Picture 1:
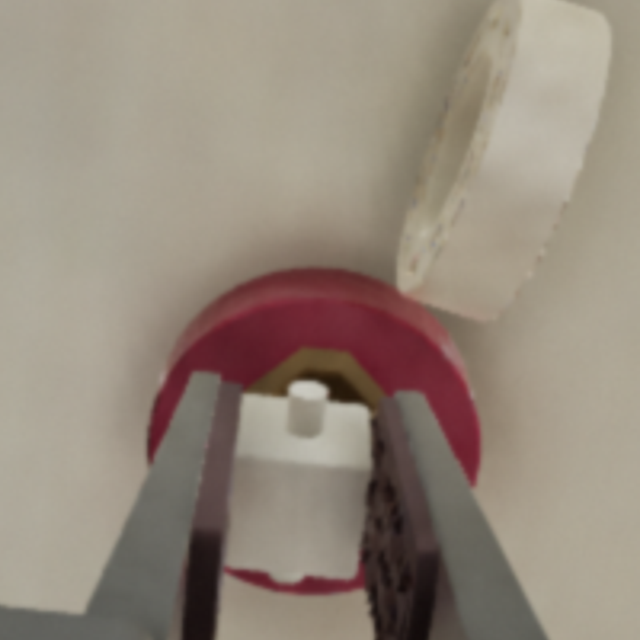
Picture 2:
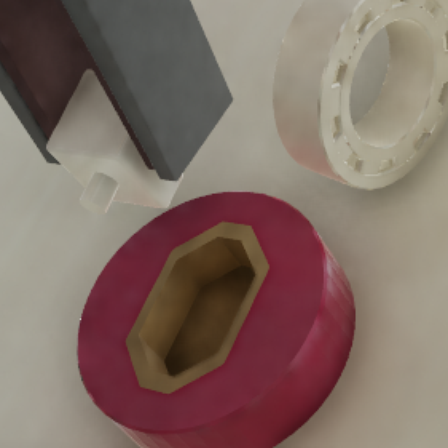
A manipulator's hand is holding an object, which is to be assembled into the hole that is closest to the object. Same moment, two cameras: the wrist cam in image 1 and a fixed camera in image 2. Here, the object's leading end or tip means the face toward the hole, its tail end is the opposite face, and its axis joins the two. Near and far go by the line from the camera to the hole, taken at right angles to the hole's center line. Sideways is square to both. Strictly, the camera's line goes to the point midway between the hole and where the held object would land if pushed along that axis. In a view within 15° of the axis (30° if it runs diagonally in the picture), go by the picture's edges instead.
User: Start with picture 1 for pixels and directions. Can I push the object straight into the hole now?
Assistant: Not yet. Tilt the object's tail end 3° towards the camera, pivoting on its leading end. Shift the object 2.0 mm right and 13.5 mm away from the camera. Then slide it straight in.

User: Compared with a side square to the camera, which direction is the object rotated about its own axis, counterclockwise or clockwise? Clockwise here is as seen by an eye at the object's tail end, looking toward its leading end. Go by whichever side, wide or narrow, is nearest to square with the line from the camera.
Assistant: Clockwise
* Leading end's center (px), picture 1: (297, 452)
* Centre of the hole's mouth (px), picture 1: (312, 457)
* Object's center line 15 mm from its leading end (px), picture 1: (295, 512)
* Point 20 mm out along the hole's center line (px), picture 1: (311, 519)
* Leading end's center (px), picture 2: (150, 164)
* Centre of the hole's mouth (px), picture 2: (196, 304)
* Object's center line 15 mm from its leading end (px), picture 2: (107, 118)
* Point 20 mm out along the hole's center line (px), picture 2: (146, 246)
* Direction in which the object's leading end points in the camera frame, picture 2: [0.44, 0.53, 0.72]
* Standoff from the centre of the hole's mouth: 25.5 mm
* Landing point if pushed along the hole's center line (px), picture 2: (212, 242)
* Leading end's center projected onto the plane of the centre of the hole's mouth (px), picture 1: (300, 377)
